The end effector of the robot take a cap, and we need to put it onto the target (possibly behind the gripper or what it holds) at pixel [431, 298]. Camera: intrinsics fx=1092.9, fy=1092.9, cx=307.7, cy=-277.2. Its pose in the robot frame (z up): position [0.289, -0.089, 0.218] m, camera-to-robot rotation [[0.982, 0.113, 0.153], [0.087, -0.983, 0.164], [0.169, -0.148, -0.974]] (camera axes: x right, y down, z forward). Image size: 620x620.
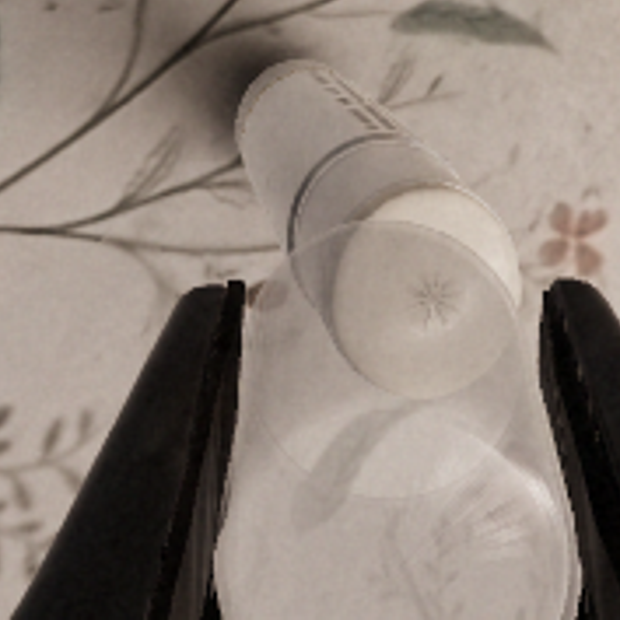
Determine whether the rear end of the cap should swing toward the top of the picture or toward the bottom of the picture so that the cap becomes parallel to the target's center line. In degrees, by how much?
Up, 9°

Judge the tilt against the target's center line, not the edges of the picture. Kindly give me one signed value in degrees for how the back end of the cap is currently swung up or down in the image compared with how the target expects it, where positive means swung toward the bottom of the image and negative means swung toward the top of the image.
+9°

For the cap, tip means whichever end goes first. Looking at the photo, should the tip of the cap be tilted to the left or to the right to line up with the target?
To the left.

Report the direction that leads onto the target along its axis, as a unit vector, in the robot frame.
[0.00, 0.00, -1.00]

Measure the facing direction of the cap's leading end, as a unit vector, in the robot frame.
[0.19, 0.17, -0.97]

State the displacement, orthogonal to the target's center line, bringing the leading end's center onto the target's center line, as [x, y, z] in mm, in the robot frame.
[10.7, -1.6, 0.0]

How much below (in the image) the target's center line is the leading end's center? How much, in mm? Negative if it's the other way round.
-2.6

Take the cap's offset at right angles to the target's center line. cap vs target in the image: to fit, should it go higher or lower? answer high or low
low
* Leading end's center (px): (385, 361)
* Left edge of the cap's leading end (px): (242, 354)
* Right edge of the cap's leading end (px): (529, 368)
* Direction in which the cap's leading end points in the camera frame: [0.04, 0.00, 1.00]
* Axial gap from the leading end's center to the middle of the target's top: 21.4 mm
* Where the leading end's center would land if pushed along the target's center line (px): (338, 279)
